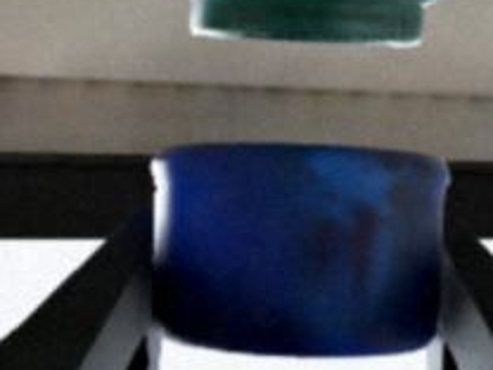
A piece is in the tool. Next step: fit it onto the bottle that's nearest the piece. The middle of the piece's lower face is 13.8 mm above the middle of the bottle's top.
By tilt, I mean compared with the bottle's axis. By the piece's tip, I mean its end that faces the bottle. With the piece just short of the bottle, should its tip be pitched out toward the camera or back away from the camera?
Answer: Out toward the camera
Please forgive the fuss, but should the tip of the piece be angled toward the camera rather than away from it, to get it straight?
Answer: Yes
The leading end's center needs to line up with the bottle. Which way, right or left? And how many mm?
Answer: 0.1 mm left
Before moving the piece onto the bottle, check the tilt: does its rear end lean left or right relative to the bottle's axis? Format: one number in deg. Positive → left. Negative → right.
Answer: -0.8
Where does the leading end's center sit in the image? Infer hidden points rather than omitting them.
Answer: (301, 156)
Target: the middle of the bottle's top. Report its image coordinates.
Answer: (306, 39)
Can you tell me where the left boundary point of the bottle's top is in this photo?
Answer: (189, 33)
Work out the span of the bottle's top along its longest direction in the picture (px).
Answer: 232
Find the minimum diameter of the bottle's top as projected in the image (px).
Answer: 6
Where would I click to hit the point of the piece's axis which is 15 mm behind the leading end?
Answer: (296, 290)
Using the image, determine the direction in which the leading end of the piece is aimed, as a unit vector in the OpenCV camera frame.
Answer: [0.04, -0.96, 0.28]
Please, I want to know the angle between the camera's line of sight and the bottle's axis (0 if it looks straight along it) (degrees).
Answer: 88.5
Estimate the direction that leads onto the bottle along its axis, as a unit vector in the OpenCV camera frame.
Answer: [0.05, -0.99, 0.11]
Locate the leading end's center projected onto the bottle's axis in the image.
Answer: (300, 158)
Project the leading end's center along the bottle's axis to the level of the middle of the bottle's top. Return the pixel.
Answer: (306, 40)
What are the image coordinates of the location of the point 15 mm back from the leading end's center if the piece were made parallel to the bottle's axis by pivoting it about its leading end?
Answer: (294, 286)
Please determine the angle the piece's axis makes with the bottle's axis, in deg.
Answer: 10.1
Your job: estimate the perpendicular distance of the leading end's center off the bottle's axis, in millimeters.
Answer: 2.4
